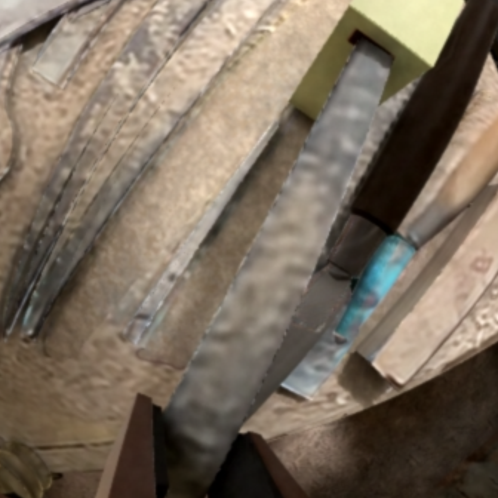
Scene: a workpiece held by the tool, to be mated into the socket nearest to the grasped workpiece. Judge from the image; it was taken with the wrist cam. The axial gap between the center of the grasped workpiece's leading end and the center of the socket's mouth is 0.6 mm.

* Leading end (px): x=373, y=51
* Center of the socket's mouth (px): x=370, y=48
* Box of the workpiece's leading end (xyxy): [352, 35, 395, 66]
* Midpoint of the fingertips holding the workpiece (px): x=184, y=453
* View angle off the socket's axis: 54°
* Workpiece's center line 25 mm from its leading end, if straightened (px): x=339, y=106
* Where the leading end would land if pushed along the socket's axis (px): x=374, y=50
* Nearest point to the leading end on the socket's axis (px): x=369, y=49
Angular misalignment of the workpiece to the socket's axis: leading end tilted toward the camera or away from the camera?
Away
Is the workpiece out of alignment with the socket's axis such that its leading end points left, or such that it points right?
Left
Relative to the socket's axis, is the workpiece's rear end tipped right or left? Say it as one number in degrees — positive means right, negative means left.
7
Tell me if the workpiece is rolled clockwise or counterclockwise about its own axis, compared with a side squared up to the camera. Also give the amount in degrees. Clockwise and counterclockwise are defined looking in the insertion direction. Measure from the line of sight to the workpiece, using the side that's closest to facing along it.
8° clockwise
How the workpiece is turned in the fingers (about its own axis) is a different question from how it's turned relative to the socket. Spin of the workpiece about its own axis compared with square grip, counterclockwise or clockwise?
Counterclockwise
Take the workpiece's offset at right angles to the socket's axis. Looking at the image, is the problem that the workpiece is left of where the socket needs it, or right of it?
It's right of it.
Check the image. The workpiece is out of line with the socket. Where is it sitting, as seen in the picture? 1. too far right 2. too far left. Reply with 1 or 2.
1
